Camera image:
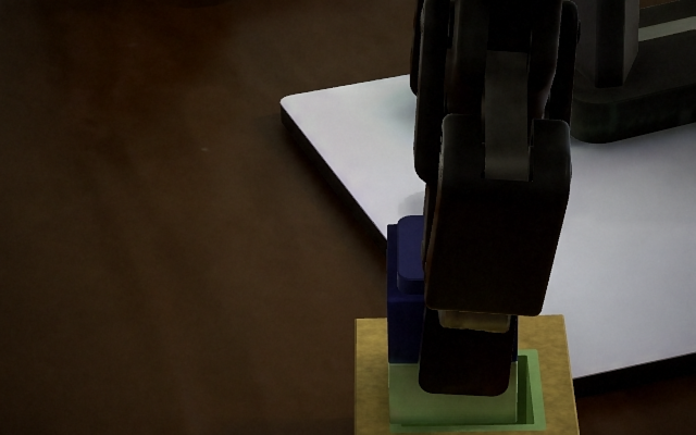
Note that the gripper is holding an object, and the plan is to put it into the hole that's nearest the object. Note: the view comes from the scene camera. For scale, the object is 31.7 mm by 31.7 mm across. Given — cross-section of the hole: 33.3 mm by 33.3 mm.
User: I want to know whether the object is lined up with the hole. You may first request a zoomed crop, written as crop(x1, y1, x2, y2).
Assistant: crop(340, 165, 610, 435)
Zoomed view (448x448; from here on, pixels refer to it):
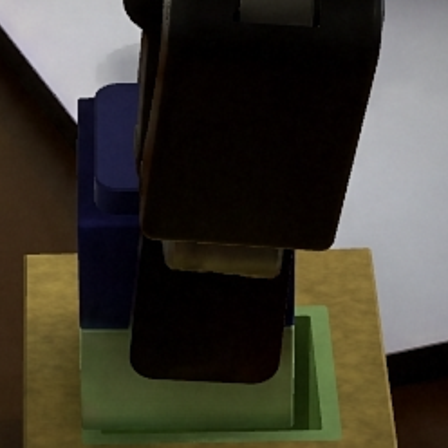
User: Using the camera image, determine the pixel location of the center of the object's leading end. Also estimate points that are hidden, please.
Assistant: (185, 362)
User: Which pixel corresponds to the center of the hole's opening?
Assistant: (207, 373)
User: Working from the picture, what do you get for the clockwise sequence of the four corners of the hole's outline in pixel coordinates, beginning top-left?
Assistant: (97, 319), (310, 315), (322, 430), (100, 434)
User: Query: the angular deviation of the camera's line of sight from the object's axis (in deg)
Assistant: 50 degrees
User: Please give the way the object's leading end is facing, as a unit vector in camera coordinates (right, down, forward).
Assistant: [0.03, 0.81, 0.59]
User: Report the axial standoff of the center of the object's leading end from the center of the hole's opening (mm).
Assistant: 2.3 mm
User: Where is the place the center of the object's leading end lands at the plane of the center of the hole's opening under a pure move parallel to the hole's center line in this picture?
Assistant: (185, 374)
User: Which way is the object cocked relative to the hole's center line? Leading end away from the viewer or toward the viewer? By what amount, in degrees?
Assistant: away, 8 degrees
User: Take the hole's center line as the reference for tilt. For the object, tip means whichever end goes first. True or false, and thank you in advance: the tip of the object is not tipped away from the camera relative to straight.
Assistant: False
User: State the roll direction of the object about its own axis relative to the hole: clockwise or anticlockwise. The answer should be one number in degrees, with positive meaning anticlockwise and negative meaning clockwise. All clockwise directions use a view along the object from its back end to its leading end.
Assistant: -1
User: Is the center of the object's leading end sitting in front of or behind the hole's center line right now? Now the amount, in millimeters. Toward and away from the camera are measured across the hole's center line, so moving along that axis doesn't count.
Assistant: in front, 0.3 mm
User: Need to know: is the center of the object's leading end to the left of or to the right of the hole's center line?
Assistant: left
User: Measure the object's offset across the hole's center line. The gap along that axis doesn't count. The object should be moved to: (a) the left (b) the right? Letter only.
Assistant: b
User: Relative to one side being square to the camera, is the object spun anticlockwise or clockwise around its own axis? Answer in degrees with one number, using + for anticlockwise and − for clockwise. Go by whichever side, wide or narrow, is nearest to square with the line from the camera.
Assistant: 1
